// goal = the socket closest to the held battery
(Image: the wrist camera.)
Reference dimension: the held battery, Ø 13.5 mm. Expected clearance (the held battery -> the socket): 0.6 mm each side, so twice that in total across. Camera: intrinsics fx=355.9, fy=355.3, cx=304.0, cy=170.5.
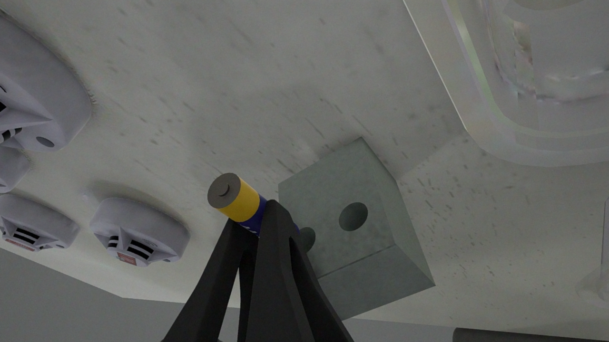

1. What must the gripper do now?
Tilt the held battery's rear end 16° away from the camera, pivoting on its leading end. Move the held battery 2.7 mm up in the image. Then guide it straight in.
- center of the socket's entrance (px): [302, 241]
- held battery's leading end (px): [286, 235]
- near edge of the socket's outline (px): [311, 247]
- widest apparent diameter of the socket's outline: 32 px
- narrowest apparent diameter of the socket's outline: 22 px
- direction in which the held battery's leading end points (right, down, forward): [0.40, 0.47, 0.79]
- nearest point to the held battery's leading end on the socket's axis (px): [289, 230]
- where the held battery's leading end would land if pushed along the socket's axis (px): [299, 246]
